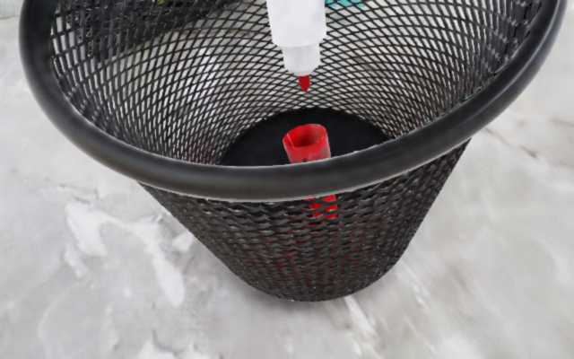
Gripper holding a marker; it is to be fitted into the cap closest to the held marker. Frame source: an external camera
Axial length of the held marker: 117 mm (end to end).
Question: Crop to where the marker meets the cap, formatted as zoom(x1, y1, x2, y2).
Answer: zoom(210, 0, 440, 230)
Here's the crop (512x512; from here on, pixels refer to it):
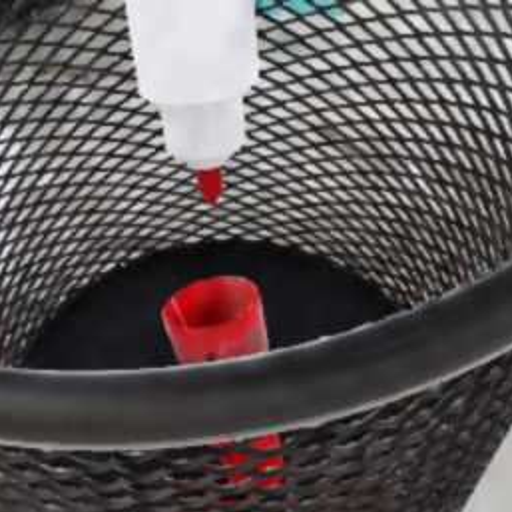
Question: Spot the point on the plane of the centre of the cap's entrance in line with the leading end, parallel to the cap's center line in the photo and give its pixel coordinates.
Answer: (238, 308)
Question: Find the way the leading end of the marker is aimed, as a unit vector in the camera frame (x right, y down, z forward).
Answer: [0.14, 0.77, 0.62]
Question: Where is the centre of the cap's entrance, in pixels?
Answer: (209, 302)
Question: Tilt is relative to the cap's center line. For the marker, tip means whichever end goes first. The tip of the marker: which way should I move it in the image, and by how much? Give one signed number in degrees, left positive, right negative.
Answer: -6.8°
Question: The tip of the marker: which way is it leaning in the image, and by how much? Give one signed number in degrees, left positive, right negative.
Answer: 6.8°
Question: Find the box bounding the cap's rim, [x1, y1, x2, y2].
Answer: [166, 277, 253, 328]
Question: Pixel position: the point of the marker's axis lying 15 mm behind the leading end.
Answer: (198, 83)
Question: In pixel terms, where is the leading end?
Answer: (212, 204)
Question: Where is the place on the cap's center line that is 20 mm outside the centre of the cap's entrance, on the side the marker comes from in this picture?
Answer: (174, 169)
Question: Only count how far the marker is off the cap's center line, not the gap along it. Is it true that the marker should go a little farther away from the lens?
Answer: Yes
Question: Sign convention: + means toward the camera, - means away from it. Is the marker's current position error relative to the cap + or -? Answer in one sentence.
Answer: The error is +.
